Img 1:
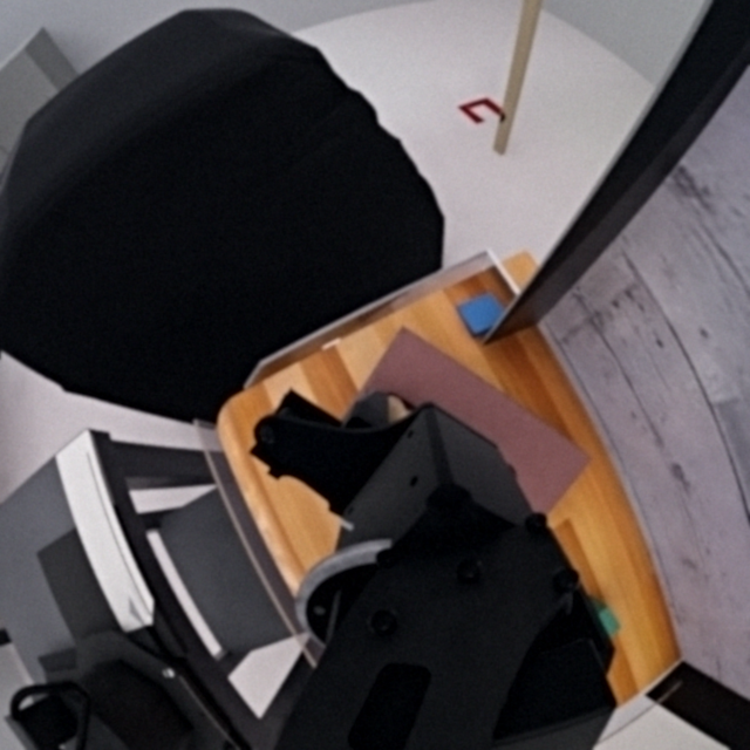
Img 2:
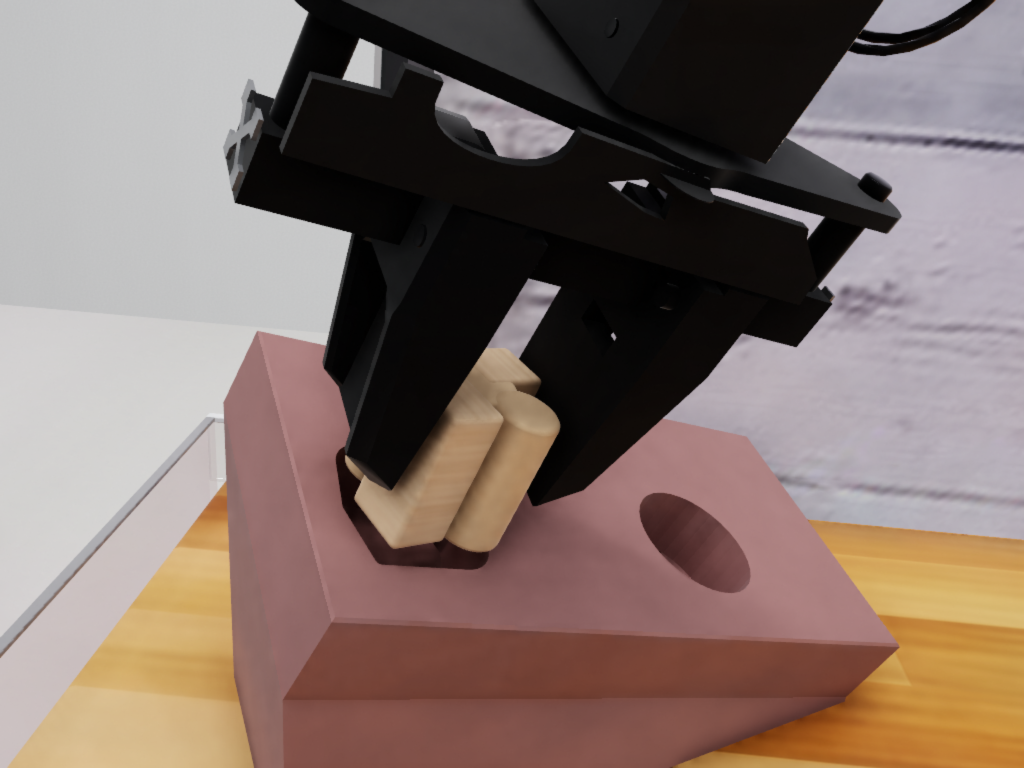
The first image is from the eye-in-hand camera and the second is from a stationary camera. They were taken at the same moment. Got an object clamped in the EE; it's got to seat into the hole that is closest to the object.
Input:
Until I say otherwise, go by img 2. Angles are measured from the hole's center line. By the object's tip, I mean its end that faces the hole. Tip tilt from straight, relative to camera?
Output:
4° toward the camera.

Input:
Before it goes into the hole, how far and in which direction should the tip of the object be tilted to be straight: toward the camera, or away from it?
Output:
4° away from the camera

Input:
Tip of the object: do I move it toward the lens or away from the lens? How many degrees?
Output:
Away from the lens, 4°

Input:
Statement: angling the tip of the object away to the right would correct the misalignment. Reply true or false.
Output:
false

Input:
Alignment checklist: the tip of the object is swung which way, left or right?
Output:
right

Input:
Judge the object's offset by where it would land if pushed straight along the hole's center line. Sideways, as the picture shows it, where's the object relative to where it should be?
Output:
Too far right
